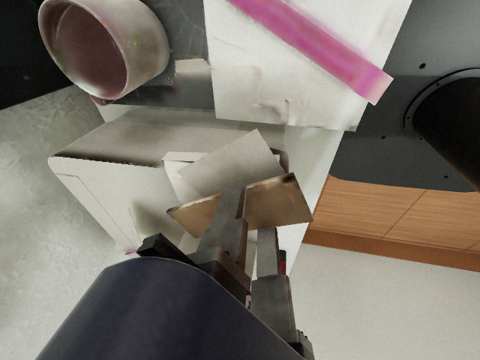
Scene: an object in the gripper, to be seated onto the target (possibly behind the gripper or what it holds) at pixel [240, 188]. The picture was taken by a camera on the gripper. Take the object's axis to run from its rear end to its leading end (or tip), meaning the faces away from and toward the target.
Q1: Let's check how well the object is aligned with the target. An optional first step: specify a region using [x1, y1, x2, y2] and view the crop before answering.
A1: [140, 50, 360, 270]
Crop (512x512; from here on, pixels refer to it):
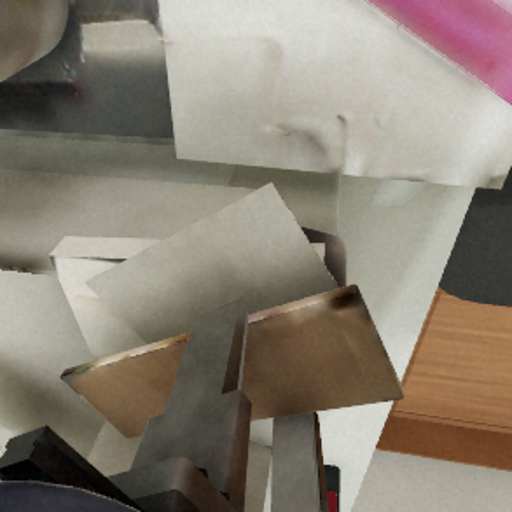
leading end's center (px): (216, 376)
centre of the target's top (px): (234, 323)
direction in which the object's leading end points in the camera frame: [0.20, -0.61, 0.76]
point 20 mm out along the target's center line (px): (225, 356)
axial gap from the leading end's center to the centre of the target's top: 24.0 mm
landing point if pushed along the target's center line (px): (228, 336)

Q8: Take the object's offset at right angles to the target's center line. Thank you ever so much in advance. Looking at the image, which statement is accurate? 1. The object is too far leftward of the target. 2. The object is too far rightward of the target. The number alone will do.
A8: 1

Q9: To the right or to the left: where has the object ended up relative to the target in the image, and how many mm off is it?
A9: To the left, 1.3 mm

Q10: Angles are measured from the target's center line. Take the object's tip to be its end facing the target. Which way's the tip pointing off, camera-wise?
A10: Away from the camera.

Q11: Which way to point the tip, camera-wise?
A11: Toward the camera.

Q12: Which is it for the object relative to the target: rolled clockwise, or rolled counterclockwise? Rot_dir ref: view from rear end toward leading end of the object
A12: clockwise

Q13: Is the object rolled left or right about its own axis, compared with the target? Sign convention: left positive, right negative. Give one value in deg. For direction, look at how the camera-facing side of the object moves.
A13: -5

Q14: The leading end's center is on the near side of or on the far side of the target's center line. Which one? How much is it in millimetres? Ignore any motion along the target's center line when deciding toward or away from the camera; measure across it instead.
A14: 9.9 mm to the far side

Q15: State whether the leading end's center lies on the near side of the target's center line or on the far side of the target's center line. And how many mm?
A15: 9.9 mm to the far side
